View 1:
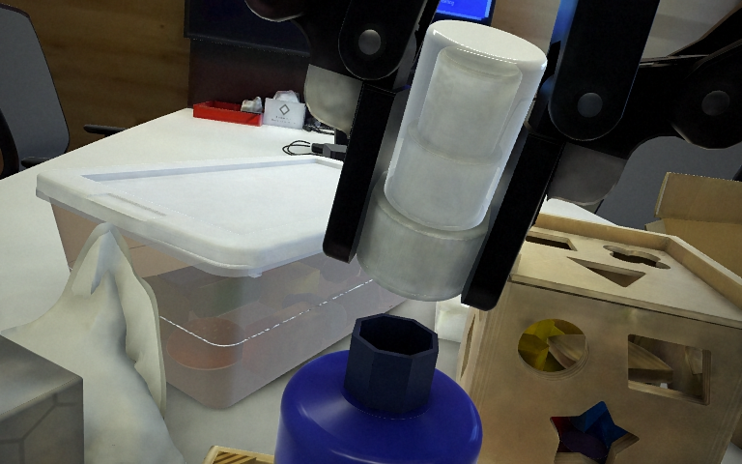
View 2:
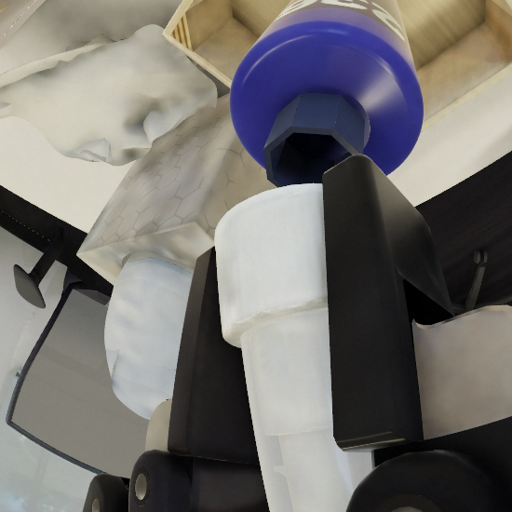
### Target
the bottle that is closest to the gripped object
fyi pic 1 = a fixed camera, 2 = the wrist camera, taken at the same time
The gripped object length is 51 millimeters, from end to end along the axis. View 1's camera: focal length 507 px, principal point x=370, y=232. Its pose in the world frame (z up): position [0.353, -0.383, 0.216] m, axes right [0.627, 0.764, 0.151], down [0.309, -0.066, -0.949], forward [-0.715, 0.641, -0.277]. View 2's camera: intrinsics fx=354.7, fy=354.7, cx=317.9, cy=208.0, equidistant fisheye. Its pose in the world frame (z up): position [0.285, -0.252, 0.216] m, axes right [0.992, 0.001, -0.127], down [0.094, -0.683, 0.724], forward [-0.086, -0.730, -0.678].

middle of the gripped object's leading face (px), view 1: x=414, y=259
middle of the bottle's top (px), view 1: x=395, y=334
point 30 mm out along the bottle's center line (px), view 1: x=417, y=215
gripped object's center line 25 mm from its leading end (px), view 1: x=445, y=167
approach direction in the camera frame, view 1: [-0.15, 0.95, 0.28]
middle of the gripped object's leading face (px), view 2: x=295, y=233
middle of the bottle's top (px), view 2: x=312, y=168
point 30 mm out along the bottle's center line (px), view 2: x=286, y=293
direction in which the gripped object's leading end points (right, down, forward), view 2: [-0.19, -0.82, 0.54]
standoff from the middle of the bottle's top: 19.1 mm
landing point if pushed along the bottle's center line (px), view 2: x=311, y=162
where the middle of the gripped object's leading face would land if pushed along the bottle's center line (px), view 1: x=400, y=332
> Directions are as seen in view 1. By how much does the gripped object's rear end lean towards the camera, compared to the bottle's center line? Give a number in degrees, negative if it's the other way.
19
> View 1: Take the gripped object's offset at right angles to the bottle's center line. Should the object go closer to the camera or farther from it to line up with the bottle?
Closer
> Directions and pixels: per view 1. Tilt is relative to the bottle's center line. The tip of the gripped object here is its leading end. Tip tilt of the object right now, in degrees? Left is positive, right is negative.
+6°
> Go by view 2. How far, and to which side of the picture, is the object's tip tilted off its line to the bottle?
19° to the left
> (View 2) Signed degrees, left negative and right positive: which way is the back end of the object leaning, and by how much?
+19°
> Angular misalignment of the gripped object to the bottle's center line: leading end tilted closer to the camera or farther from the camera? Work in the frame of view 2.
closer
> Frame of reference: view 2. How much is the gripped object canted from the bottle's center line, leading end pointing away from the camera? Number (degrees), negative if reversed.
-7
